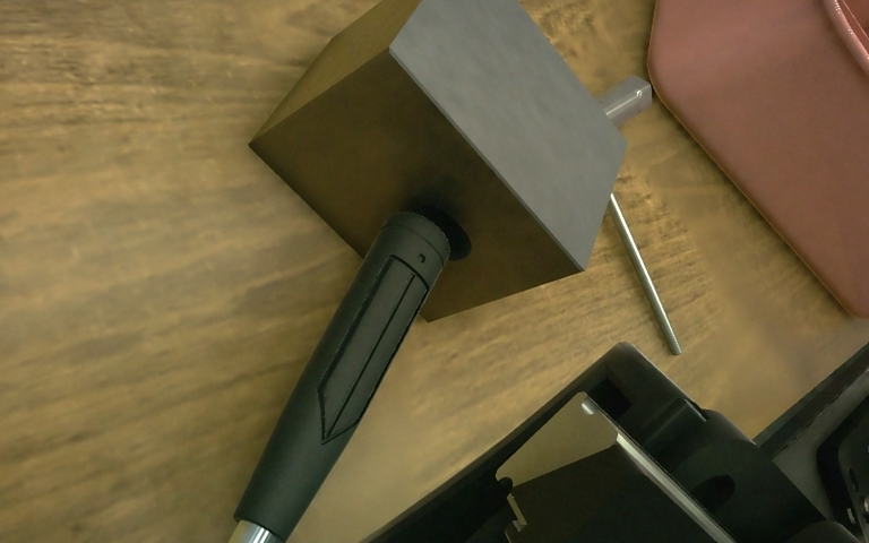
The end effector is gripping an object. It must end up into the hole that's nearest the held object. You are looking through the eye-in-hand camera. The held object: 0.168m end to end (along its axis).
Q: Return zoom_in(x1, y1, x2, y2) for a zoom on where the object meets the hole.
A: zoom_in(240, 140, 580, 480)
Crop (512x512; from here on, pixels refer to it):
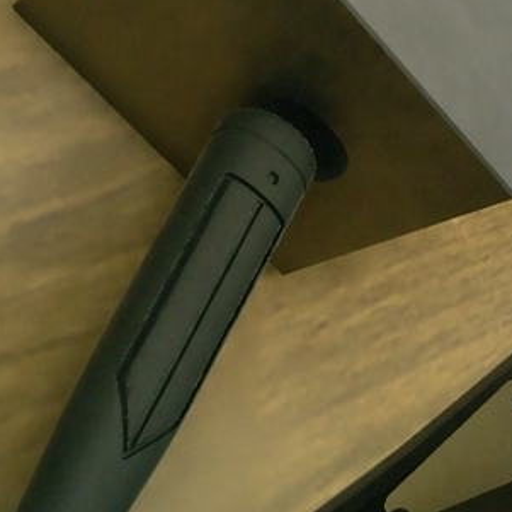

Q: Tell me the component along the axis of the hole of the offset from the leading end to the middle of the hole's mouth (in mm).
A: 2.0 mm

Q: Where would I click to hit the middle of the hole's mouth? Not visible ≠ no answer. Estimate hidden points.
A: (298, 141)

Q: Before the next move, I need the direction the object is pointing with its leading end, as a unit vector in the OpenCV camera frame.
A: [0.40, -0.76, 0.52]

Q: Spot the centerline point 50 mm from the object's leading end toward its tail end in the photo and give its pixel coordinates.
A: (136, 385)

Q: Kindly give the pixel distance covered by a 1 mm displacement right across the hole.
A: 5.9

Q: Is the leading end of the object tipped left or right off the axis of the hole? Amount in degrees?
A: Right, 1°

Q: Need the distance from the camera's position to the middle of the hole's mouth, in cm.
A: 21.7 cm

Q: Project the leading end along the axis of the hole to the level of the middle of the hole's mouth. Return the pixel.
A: (277, 129)

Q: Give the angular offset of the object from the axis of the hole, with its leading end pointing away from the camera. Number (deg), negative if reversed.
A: -7

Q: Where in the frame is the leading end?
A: (273, 137)

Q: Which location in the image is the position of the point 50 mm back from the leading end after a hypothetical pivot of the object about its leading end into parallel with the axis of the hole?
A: (149, 372)
